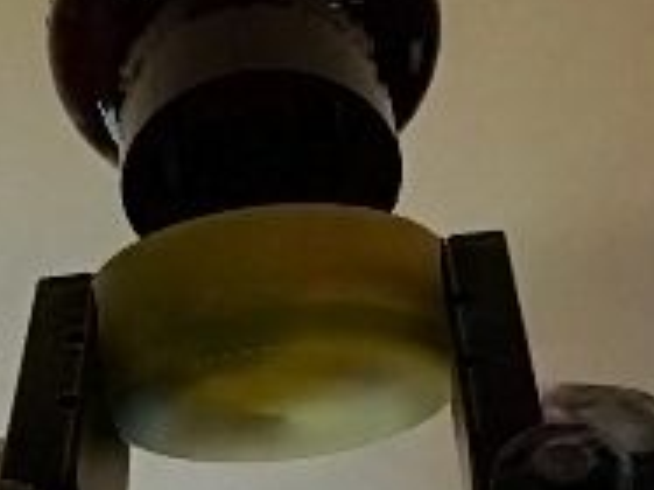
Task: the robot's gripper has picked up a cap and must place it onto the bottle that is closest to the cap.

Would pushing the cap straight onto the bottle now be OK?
Not yet. Swing the cap's back end 23° towards the camera, pivoting on its leading end. Shift the cap 0.0018 m towards the camera. Then push it straight on.
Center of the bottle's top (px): [262, 185]
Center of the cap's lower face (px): [270, 285]
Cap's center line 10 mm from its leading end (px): [279, 370]
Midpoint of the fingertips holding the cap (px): [276, 323]
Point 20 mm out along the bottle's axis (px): [275, 306]
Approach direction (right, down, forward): [-0.07, -0.72, 0.69]
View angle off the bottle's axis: 41°
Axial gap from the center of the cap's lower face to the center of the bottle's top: 0.0149 m
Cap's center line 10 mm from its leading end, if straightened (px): [276, 350]
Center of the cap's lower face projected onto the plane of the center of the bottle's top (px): [260, 197]
